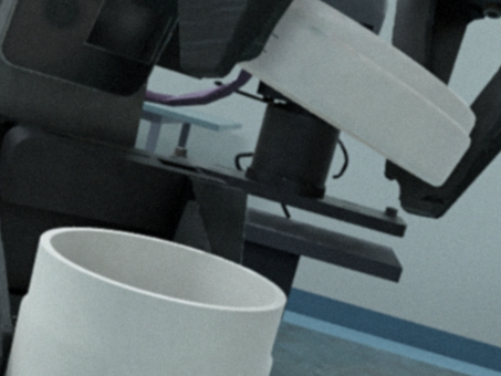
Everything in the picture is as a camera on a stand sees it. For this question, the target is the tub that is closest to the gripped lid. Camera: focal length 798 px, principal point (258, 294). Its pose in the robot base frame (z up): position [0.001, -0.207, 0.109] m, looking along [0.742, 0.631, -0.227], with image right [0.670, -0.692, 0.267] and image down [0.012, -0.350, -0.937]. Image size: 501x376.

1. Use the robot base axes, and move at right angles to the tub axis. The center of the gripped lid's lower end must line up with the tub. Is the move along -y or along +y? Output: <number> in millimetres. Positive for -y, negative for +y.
-12

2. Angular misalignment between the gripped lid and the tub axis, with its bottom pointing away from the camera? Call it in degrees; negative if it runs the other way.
0.4

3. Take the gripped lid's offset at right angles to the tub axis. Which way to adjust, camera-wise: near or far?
Near.

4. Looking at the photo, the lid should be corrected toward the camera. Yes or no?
Yes

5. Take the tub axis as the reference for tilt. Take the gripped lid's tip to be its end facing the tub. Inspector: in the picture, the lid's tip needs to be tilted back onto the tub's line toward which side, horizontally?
Right

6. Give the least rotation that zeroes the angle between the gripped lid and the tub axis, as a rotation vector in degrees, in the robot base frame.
[-12, -11, 0]

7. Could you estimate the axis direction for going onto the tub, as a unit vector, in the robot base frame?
[0.00, 0.00, -1.00]

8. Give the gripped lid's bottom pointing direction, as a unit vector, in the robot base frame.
[-0.18, 0.20, -0.96]
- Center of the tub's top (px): (166, 265)
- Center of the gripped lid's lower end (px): (312, 109)
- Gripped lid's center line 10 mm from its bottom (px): (337, 67)
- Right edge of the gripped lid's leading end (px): (435, 187)
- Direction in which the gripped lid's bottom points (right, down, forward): [-0.52, 0.83, 0.21]

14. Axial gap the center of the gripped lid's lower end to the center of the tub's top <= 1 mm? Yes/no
No
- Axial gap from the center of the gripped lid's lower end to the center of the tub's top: 39 mm
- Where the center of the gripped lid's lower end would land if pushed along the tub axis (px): (261, 286)
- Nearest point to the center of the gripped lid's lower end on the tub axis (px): (213, 81)
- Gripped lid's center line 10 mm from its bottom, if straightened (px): (325, 62)
